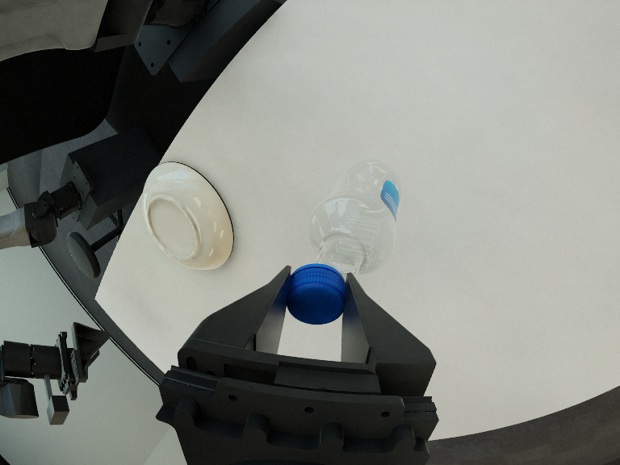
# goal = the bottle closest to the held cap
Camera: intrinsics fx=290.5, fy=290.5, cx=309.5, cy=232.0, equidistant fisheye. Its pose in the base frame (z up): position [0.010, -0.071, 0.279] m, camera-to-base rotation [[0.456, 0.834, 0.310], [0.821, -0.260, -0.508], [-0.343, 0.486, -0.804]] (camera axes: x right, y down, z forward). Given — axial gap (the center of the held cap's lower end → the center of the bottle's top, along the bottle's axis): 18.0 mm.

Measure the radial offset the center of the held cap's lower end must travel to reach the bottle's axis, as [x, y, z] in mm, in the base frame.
[3.0, 4.7, 0.0]

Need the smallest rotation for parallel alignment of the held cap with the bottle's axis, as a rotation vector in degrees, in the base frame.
[15, -8, 0]

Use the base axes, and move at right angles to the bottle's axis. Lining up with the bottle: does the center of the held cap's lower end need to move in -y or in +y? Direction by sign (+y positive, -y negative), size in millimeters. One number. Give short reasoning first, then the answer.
Move right ≈ 5.4 mm, along [0.73, 0.68, 0.00]
Move away from the camera ≈ -1.4 mm, along [0.68, -0.73, 0.00]
y: 5.4 × 0.68 + -1.4 × -0.73 = 4.7 mm
So: 4.7

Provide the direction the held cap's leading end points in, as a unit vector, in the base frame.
[-0.14, -0.25, -0.96]

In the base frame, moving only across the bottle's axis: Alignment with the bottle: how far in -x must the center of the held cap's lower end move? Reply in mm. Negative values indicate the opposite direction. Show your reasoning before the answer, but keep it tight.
Move right ≈ 5.4 mm, along [0.73, 0.68, 0.00]
Move away from the camera ≈ -1.4 mm, along [0.68, -0.73, 0.00]
x: 5.4 × 0.73 + -1.4 × 0.68 = 3.0 mm
So: -3.0

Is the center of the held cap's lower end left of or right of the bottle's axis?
left

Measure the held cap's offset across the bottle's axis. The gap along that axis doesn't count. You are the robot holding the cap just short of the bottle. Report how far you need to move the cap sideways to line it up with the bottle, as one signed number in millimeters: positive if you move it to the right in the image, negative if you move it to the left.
+5.4 mm

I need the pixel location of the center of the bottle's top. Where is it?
(335, 269)

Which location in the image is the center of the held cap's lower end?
(316, 285)

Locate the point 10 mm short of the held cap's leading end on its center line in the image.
(316, 298)

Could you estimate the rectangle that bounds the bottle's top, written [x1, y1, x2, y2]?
[314, 250, 356, 286]

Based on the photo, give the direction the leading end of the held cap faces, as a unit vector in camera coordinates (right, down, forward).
[0.06, -0.52, 0.85]

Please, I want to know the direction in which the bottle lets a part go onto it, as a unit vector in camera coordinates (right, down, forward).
[0.34, -0.49, 0.80]

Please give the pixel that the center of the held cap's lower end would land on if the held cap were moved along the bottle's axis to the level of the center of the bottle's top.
(326, 267)

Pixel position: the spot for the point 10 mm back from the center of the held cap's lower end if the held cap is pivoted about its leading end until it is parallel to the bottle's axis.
(310, 297)
